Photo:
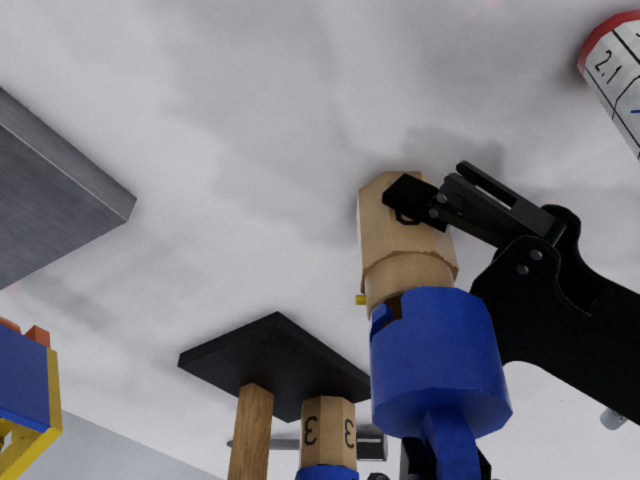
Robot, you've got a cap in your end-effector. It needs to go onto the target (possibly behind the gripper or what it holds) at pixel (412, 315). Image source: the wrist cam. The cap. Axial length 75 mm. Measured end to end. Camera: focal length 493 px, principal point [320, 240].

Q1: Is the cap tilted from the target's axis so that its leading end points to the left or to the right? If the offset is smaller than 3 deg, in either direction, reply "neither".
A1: neither

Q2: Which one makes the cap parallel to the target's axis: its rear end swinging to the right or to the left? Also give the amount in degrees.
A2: right, 1 deg

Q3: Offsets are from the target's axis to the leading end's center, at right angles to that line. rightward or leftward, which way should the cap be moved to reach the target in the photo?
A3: leftward

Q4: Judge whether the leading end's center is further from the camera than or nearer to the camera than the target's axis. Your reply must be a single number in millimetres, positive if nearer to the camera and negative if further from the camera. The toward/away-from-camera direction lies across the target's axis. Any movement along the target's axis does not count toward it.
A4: 1.9

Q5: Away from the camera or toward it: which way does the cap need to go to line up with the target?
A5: away

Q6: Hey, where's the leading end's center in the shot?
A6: [428, 321]

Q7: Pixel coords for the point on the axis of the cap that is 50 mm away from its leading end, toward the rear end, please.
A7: [444, 444]

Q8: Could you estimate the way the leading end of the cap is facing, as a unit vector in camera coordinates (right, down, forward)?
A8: [0.04, -0.74, 0.68]

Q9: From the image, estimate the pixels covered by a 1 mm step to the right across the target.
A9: 2.4

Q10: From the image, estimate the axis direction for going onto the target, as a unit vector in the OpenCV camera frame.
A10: [0.02, -0.74, 0.67]

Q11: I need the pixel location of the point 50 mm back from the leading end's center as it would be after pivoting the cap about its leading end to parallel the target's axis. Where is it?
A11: [446, 444]

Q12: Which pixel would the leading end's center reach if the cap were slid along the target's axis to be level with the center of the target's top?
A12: [426, 312]
